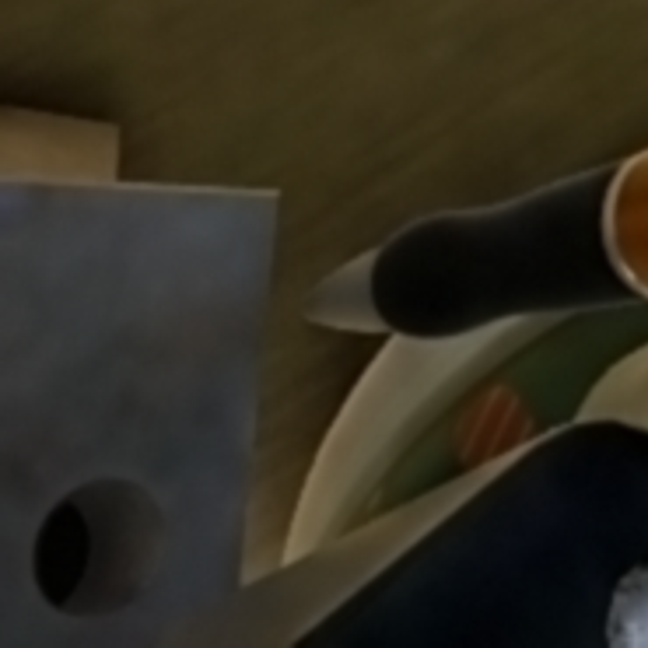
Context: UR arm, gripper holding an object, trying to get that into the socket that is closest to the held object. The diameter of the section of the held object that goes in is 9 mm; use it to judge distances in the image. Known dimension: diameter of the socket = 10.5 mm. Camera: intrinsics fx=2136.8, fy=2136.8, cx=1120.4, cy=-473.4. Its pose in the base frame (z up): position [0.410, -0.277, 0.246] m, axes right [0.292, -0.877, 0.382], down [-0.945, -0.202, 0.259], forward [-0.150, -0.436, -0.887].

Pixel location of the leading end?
(313, 305)
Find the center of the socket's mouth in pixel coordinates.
(100, 547)
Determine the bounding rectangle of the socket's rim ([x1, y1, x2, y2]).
[33, 477, 165, 617]
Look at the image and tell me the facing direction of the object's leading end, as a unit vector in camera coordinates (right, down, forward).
[-0.74, 0.34, 0.59]
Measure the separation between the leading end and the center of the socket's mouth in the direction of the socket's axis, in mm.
1.0
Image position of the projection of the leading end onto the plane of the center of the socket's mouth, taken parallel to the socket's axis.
(308, 307)
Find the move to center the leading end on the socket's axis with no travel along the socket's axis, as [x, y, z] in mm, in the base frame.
[-12.8, 14.2, 15.5]
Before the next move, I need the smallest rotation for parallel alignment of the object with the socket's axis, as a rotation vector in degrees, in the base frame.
[-4, 0, 3]
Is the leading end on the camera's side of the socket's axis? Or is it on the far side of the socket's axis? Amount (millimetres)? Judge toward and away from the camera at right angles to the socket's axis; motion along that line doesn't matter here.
19.0 mm to the far side
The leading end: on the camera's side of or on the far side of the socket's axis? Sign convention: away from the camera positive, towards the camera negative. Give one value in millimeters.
19.0
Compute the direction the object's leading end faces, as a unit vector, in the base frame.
[-0.62, 0.32, -0.72]
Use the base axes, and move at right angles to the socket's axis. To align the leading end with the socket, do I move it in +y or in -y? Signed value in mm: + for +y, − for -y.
14.2
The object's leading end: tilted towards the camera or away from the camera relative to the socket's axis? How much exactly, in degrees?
5 degrees towards
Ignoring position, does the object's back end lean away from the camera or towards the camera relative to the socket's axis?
away
